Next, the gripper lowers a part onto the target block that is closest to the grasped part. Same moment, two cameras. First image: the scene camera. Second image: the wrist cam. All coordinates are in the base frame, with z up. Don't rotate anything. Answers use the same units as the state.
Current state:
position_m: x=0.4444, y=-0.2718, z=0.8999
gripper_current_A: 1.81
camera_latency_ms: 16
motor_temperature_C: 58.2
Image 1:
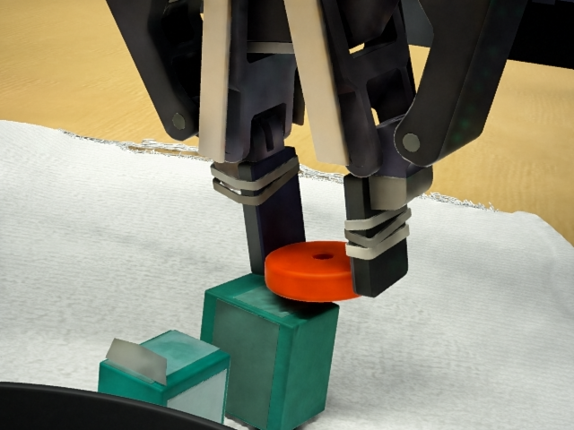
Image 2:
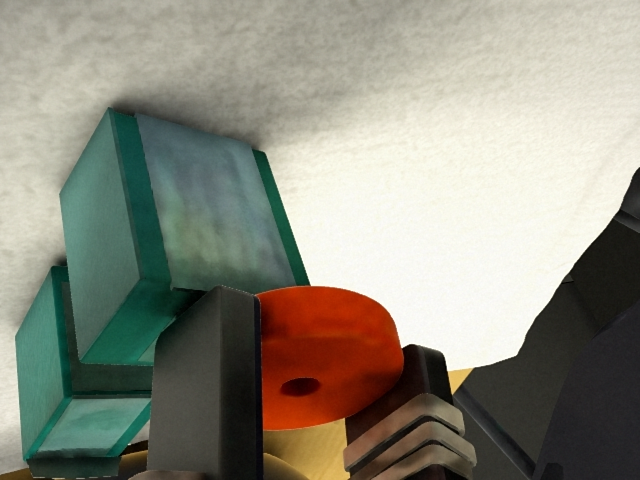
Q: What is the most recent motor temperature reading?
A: 58.2 C
